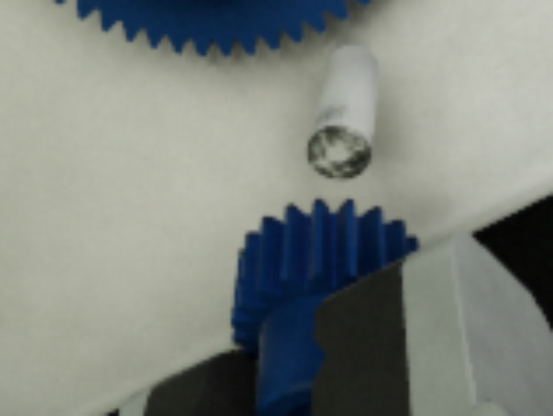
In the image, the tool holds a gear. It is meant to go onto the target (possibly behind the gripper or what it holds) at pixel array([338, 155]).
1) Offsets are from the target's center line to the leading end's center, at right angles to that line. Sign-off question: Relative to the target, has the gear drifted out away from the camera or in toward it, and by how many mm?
Out away from the camera, 9.3 mm

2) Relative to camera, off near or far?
Far

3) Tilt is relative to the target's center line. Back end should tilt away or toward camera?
toward

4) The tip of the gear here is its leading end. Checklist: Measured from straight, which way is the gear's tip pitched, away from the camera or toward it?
The tip is pitched 6° toward the camera.

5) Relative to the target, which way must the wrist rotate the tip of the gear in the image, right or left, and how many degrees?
Right, 7 degrees

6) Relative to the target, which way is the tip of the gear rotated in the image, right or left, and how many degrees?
Left, 7 degrees

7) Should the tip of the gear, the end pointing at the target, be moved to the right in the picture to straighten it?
Yes
